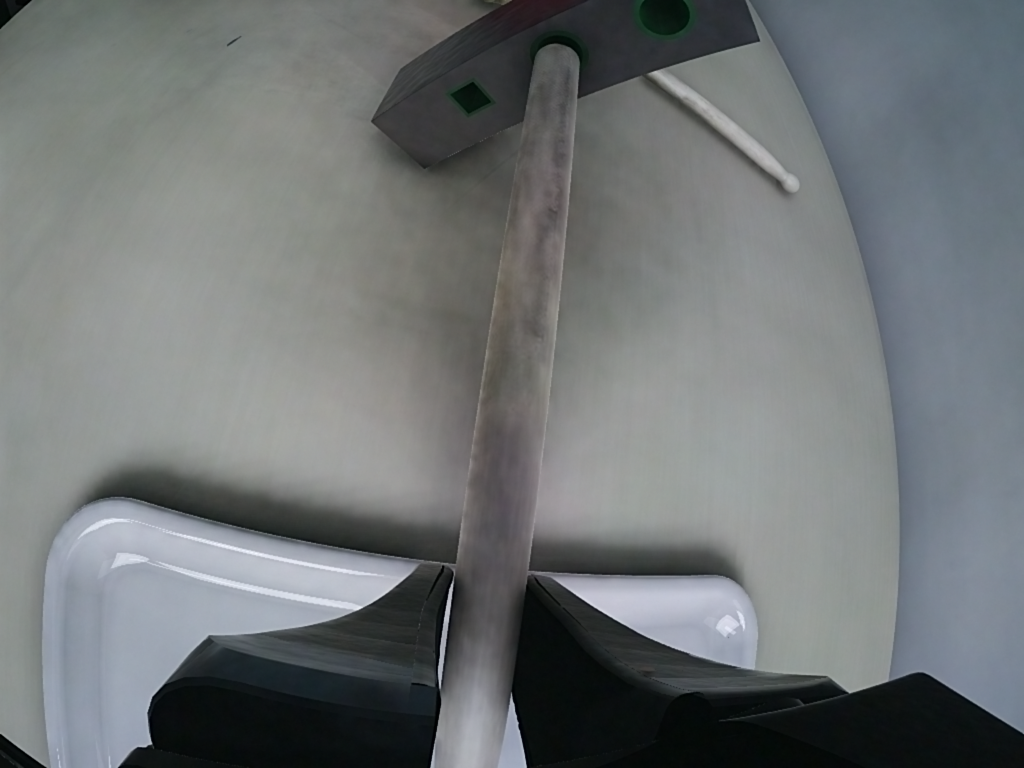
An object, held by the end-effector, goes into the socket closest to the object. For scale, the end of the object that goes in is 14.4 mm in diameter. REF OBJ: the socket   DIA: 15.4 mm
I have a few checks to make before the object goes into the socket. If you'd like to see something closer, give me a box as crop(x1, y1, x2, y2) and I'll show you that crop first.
crop(450, 20, 610, 180)
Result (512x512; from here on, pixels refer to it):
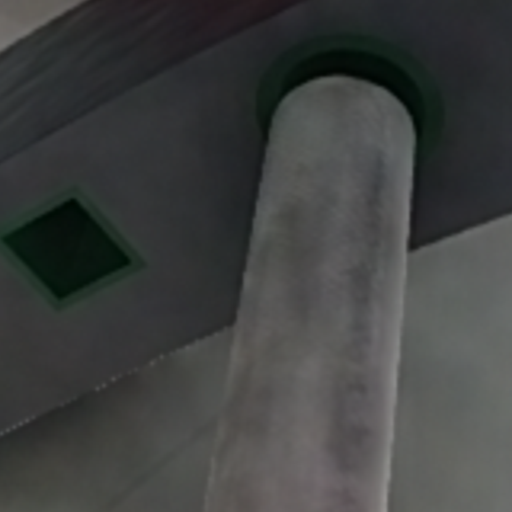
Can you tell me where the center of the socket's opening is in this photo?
[349, 112]
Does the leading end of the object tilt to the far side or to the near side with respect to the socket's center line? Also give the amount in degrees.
Near side, 6 degrees
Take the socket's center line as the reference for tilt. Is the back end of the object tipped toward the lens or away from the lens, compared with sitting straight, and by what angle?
Away from the lens, 6°
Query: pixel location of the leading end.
[344, 120]
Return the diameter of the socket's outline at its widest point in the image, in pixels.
152 px
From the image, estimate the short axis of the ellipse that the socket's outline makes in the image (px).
121 px
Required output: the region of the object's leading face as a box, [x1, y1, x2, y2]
[277, 68, 411, 170]
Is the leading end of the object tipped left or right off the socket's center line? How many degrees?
Left, 1 degree
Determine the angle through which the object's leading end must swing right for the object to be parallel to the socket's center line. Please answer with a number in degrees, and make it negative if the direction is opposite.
+1
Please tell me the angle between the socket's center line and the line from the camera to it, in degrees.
29 degrees
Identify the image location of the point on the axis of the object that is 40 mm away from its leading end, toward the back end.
[311, 379]
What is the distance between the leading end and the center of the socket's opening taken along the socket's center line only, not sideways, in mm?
1.5 mm
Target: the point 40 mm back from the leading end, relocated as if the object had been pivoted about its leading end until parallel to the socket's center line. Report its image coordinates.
[307, 344]
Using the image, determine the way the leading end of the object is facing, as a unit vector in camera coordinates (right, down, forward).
[0.13, -0.96, 0.26]
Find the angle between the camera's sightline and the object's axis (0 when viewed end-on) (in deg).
35 degrees
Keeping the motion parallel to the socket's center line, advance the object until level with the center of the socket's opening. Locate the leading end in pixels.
[345, 114]
